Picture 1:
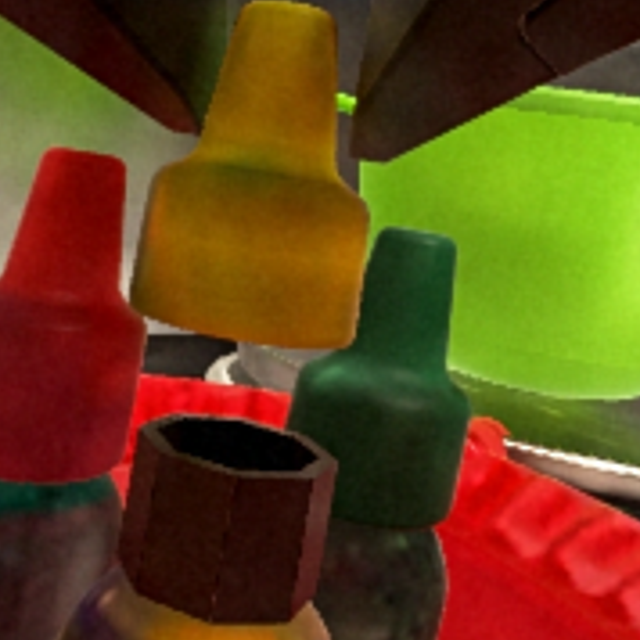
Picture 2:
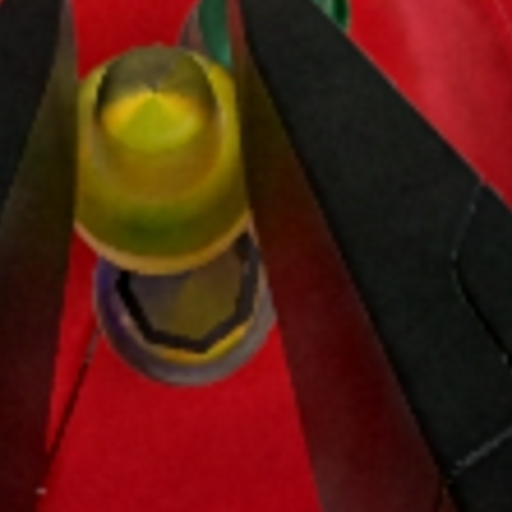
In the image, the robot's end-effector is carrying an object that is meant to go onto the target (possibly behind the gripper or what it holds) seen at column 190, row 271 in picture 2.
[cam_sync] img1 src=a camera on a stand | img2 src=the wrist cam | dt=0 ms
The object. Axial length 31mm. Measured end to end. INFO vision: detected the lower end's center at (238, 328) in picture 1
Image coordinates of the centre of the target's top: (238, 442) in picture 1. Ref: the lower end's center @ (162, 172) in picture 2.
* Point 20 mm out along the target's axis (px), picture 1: (279, 204)
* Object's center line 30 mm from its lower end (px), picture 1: (289, 14)
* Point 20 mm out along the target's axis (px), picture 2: (194, 256)
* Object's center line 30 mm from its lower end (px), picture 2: (155, 100)
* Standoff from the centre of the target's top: 8 mm
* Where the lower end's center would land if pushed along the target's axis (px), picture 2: (163, 183)
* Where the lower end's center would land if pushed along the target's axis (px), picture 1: (224, 409)
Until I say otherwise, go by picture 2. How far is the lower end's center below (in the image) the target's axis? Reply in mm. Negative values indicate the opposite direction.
-9
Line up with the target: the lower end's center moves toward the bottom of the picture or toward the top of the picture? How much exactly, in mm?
Down, 9 mm
